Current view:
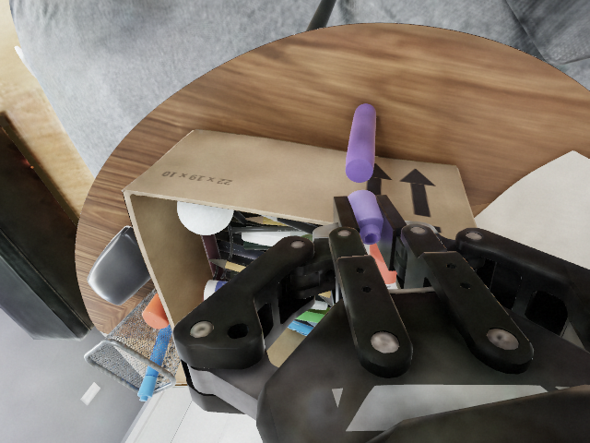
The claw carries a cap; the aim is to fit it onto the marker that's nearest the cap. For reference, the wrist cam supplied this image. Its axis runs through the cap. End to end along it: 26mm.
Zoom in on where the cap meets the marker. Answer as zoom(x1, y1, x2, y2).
zoom(320, 110, 460, 250)
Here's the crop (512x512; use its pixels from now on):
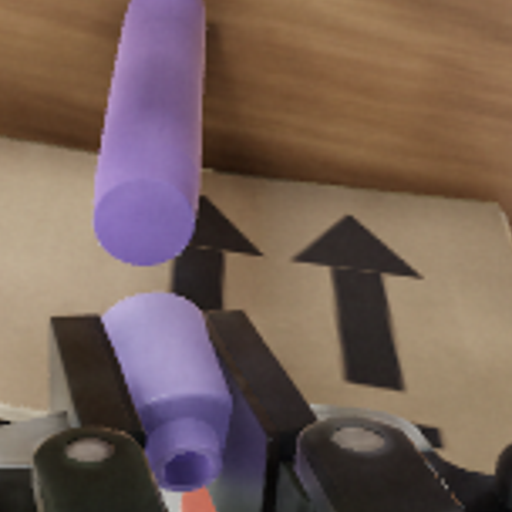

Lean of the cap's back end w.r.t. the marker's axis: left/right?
Right

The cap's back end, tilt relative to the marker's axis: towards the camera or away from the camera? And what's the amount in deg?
Away, 7 degrees

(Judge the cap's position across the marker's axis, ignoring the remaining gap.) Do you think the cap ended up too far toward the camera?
No

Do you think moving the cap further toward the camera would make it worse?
No
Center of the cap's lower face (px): [148, 333]
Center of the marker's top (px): [143, 223]
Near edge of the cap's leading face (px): [156, 289]
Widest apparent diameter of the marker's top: 102 px
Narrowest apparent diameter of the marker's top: 89 px
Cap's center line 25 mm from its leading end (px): [182, 466]
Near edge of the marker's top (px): [149, 177]
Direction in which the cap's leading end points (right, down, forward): [-0.03, -0.70, 0.71]
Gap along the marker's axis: 26.3 mm
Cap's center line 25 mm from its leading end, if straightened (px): [133, 446]
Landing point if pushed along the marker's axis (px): [160, 239]
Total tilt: 16 degrees
